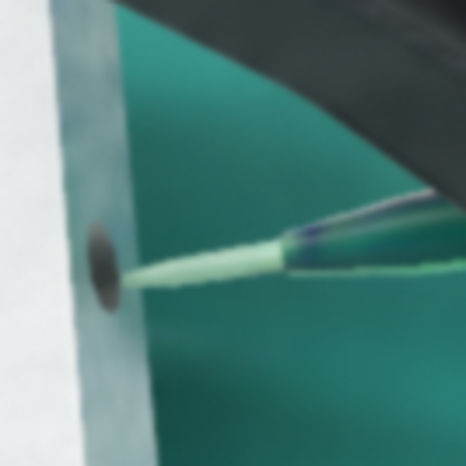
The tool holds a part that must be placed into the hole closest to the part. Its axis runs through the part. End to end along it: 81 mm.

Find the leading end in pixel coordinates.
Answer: (124, 280)
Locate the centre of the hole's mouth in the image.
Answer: (103, 267)
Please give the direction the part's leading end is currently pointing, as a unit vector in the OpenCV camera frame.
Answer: [-0.93, 0.18, 0.31]
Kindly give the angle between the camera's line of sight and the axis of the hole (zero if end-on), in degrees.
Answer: 73 deg
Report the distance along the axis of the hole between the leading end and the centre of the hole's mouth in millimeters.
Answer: 2.2 mm
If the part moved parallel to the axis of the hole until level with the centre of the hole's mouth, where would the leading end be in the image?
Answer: (99, 285)
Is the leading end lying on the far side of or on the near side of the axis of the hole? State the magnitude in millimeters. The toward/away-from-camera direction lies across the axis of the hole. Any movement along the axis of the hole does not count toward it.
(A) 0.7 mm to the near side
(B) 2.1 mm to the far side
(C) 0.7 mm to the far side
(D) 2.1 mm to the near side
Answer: D
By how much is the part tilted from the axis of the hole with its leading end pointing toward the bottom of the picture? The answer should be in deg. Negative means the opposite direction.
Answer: -1
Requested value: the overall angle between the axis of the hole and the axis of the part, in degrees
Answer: 2 deg
